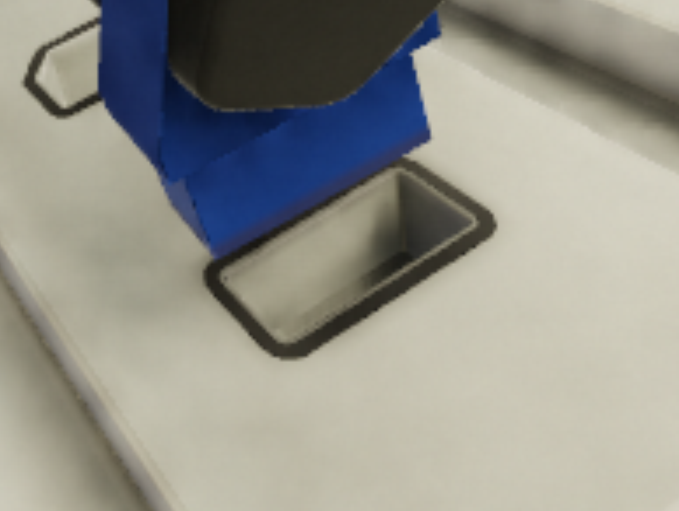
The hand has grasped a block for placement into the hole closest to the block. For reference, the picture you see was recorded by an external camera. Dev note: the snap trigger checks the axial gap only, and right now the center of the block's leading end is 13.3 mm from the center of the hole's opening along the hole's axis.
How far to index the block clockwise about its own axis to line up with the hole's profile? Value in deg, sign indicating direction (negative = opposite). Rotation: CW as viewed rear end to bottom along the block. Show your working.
Across its bottom, its midline runs from (191,230) to (399,115)
Matched to the hole, that would run from (198,238) to (389,109)
So it's rolled about 6° clockwise
Final answer: -6
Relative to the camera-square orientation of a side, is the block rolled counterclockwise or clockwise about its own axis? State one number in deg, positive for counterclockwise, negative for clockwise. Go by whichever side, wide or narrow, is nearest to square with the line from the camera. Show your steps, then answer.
Across its bottom, its midline runs from (191,230) to (399,115)
Square to the camera, that would run from (176,197) to (427,145)
So it's rolled about 23° counterclockwise
Final answer: 23
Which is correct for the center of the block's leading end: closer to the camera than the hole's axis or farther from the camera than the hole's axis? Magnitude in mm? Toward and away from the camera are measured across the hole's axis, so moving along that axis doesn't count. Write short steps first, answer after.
Bottom at (296,172), hole at (345,248)
Gap along the axis ≈ 13.3 mm
Pushed straight in, it lands at (313,289)
Its miss has a component of 42.3 px closer to the camera
Scale that way ≈ 10.14 px/mm
Offset = 42.3 / 10.14 = 4.2 mm
Final answer: closer, 4.2 mm
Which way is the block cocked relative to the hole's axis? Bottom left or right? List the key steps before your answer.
Bottom at (296,172)
10 mm back along its center line: (261,69)
If it were straight, that would be at (281,69)
The difference has a component of 19.4 px left
At about 15.34 px/mm, that's 19.4 / 15.34 = 1.3 mm
Its rear end leans asin(1.3 / 10) = 7° that way, so its bottom points right
Final answer: right
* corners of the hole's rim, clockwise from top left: (221,275), (398,168), (474,221), (284,341)
